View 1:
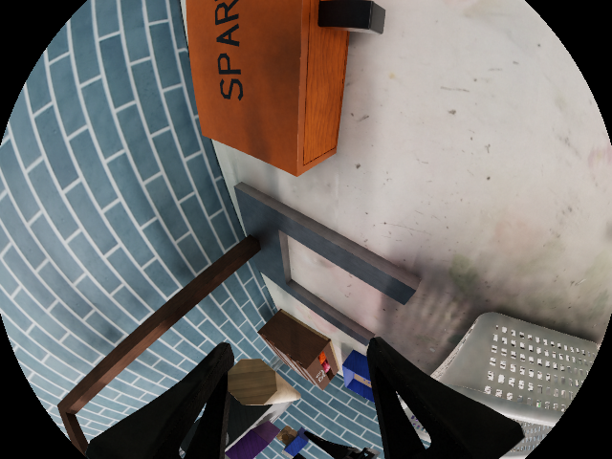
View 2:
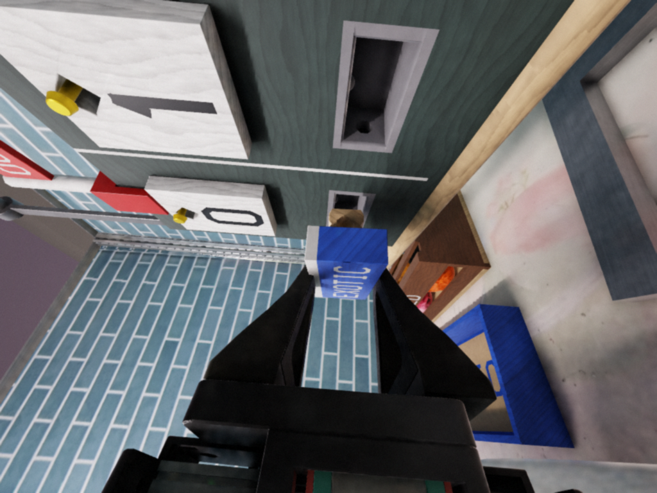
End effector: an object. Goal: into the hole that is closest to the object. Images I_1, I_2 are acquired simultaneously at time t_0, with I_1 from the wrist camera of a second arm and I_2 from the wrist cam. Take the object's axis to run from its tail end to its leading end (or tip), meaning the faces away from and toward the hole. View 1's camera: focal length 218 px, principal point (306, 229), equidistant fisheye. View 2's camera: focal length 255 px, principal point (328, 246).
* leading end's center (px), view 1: (281, 430)
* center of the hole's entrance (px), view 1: (274, 420)
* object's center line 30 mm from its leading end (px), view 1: (298, 442)
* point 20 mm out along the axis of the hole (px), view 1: (284, 428)
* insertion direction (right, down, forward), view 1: [-0.79, -0.45, 0.43]
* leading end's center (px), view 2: (344, 225)
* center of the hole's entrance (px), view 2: (347, 212)
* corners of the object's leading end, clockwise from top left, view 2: (331, 207), (362, 209), (355, 239), (331, 238)
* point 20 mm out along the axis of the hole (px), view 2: (346, 239)
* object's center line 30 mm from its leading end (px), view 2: (343, 274)
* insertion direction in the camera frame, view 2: [0.06, -0.92, 0.38]
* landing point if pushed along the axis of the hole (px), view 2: (346, 198)
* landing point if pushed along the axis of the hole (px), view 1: (271, 422)
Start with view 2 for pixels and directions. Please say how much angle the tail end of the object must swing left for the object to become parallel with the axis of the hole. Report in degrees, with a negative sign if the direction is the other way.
0
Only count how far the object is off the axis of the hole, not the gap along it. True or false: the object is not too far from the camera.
True
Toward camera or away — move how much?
18 mm away from the camera.
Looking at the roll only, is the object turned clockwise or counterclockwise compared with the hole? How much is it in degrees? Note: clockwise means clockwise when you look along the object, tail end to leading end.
counterclockwise, 3°
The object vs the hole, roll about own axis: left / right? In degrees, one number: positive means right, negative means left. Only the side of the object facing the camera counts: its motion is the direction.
-3
